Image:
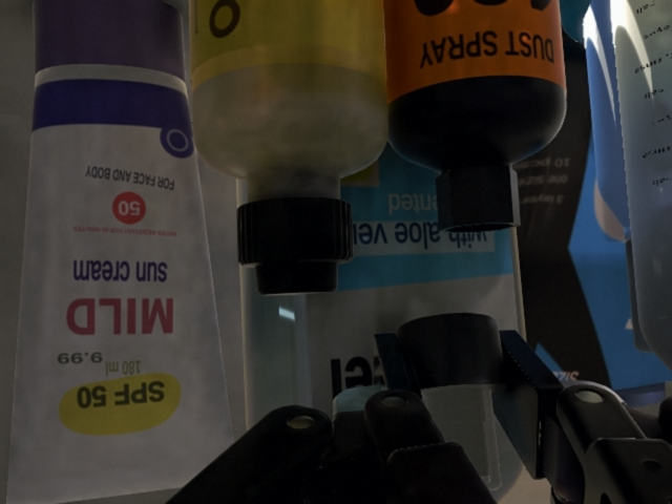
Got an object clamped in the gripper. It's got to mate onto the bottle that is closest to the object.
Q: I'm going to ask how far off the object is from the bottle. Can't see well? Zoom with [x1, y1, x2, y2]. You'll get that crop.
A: [200, 110, 560, 470]
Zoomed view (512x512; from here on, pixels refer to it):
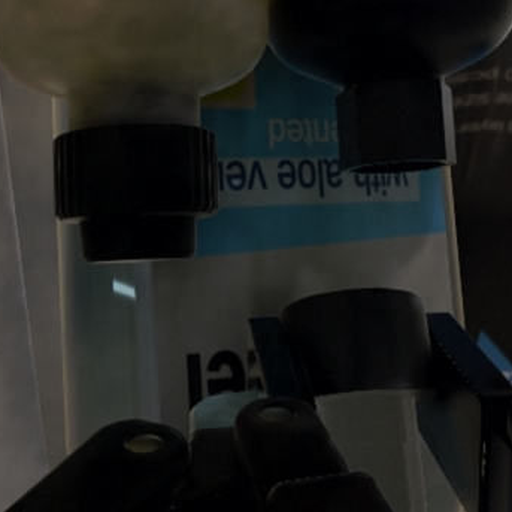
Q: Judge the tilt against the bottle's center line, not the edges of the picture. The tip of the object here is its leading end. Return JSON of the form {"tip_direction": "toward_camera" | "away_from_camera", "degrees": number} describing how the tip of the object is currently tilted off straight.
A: {"tip_direction": "away_from_camera", "degrees": 16}
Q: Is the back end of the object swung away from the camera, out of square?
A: No
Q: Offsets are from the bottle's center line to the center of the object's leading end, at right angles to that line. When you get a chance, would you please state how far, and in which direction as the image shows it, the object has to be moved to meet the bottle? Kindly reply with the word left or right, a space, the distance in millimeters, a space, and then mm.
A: right 10.2 mm
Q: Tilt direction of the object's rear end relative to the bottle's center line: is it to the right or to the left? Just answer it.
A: right
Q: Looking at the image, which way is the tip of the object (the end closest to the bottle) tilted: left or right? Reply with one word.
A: left
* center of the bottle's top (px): (397, 167)
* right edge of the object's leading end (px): (422, 298)
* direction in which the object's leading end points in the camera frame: [-0.06, -0.93, 0.36]
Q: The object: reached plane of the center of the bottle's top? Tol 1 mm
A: no
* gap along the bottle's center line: 24.7 mm
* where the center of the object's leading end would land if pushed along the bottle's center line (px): (341, 171)
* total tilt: 16°
